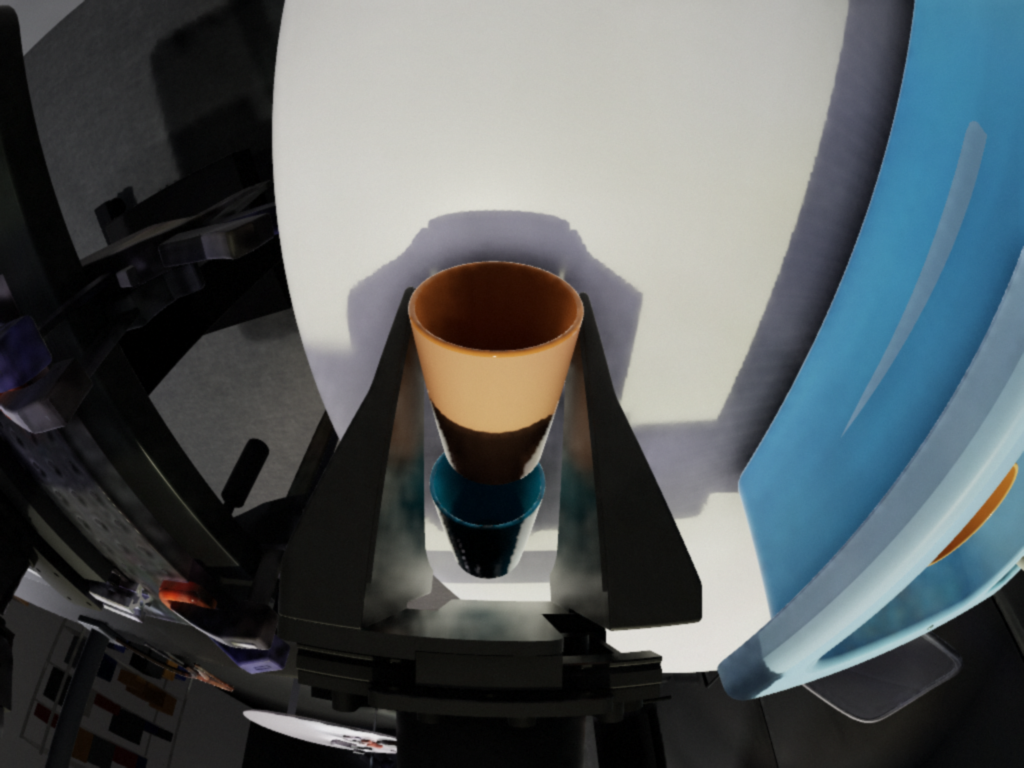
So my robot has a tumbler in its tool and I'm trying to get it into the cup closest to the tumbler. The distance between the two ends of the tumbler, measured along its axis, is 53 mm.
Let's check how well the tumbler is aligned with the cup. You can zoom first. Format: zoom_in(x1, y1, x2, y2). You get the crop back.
zoom_in(280, 250, 660, 630)
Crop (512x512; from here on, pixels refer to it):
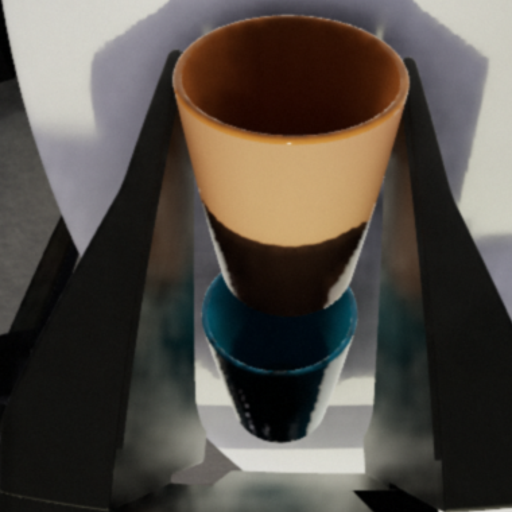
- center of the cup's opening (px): (279, 308)
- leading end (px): (287, 265)
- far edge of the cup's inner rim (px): (280, 254)
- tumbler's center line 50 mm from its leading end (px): (291, 79)
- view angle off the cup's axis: 37°
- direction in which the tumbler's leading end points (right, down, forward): [-0.04, 0.74, 0.67]
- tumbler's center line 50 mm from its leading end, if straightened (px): (290, 76)
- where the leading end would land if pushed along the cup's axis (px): (286, 320)
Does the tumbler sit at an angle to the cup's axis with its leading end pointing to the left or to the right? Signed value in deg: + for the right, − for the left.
0
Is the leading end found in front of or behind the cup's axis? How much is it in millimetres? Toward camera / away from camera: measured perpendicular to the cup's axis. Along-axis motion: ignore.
in front, 3.8 mm
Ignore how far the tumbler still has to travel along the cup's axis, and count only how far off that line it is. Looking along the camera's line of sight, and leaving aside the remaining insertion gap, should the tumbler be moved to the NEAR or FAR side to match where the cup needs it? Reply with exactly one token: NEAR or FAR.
FAR
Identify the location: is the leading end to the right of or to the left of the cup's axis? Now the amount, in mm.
right, 1.9 mm
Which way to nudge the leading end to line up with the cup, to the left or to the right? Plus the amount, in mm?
left, 1.9 mm
